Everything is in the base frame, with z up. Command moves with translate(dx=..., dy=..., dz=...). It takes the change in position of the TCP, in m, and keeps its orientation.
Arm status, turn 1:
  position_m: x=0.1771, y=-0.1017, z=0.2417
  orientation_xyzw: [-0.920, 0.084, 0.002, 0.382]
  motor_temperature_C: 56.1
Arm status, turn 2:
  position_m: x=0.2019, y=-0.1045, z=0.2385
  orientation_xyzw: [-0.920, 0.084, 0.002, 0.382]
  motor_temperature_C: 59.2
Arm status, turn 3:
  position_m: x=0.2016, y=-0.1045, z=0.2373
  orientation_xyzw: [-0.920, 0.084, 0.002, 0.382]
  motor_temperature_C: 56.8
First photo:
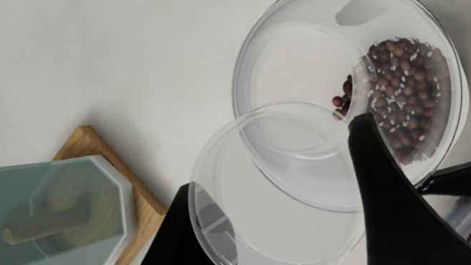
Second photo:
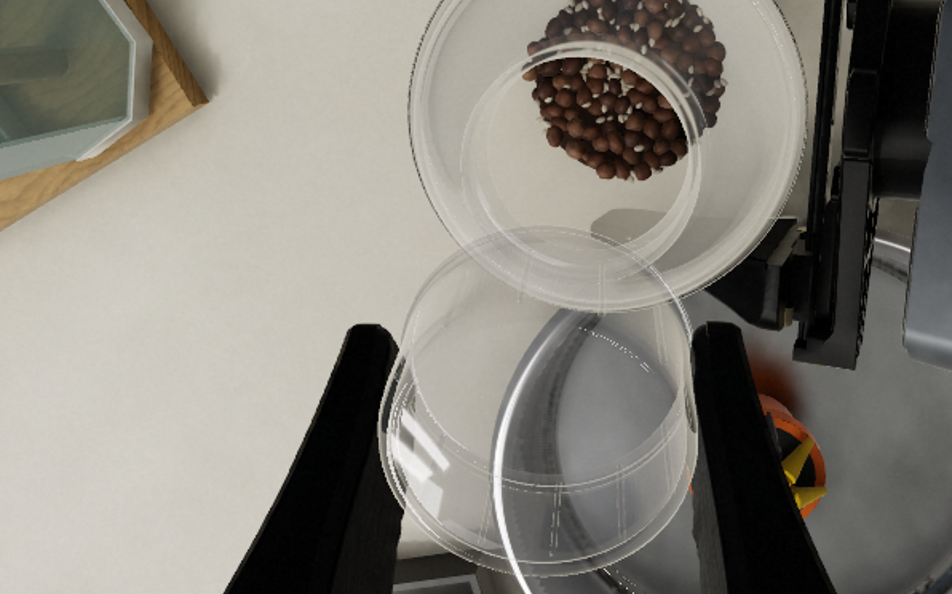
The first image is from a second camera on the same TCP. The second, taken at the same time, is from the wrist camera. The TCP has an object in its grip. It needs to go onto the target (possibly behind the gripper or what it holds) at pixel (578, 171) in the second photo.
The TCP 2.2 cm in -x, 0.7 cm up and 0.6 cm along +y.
translate(dx=-0.0220, dy=0.0060, dz=0.0070)

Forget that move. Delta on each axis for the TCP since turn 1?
x=0.0245, y=-0.0028, z=-0.0044
